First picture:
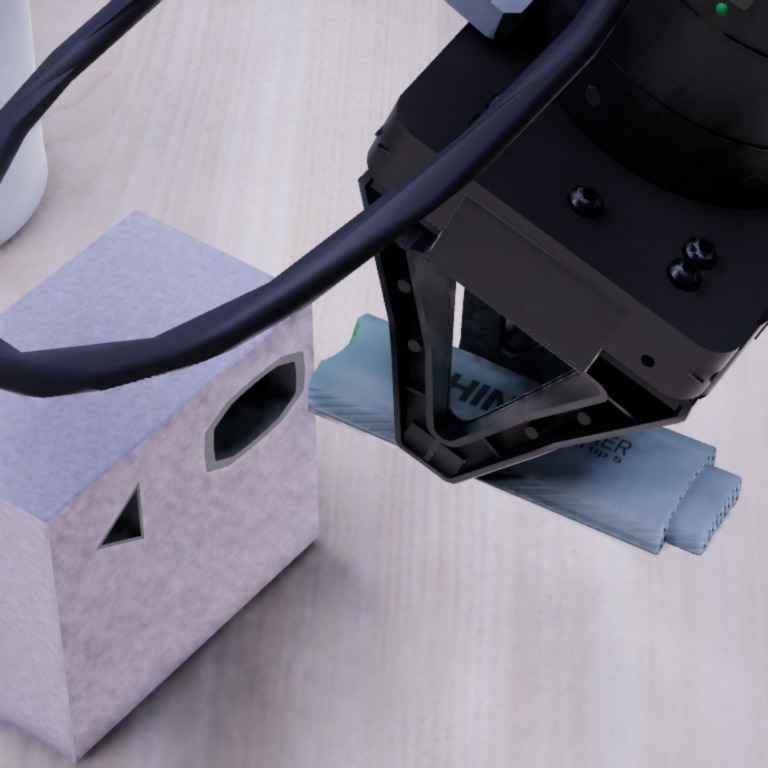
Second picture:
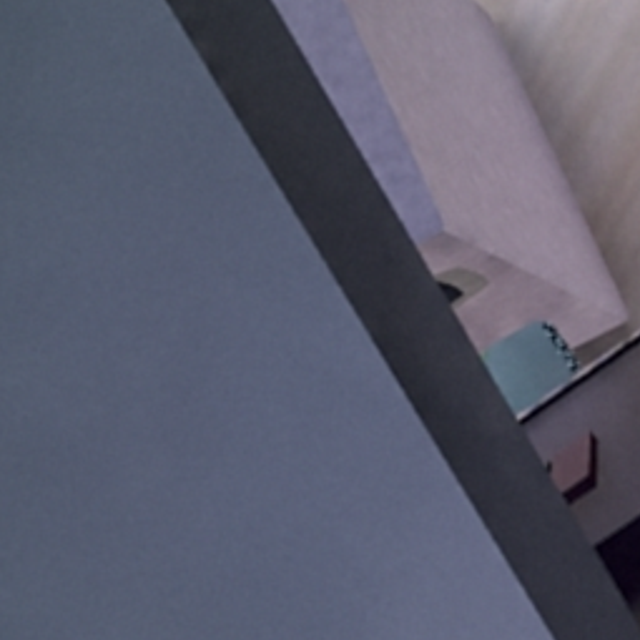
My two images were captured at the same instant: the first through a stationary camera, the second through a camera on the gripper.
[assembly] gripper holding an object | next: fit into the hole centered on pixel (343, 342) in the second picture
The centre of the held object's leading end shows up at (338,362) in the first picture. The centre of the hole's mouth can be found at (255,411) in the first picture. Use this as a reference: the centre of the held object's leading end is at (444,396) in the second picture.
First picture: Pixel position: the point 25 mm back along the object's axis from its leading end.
(452,408)
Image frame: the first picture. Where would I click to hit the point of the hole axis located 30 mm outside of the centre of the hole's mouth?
(377,474)
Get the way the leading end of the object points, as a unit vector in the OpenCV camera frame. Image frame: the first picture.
[-0.88, -0.35, 0.33]
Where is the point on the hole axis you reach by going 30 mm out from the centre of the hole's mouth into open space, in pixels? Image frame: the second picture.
(462,613)
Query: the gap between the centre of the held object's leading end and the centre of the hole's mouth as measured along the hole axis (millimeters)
12.4 mm
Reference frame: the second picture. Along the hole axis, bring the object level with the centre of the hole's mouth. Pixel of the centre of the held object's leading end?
(391,277)
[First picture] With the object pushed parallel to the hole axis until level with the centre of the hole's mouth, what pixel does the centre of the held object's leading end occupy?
(288,337)
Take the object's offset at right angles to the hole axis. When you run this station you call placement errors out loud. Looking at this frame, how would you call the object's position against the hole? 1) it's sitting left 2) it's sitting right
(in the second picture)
2
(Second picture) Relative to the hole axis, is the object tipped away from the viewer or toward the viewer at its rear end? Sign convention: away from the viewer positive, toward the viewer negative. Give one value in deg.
0
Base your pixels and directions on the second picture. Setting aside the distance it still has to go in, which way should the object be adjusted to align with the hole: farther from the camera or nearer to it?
Farther
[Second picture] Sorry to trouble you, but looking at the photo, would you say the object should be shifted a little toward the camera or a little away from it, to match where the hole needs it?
away
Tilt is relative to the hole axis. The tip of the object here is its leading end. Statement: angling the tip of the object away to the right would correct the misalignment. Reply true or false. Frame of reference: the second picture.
true
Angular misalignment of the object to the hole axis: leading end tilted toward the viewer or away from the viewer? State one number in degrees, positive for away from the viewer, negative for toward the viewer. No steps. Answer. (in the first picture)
-7
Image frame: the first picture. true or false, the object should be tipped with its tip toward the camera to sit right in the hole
false
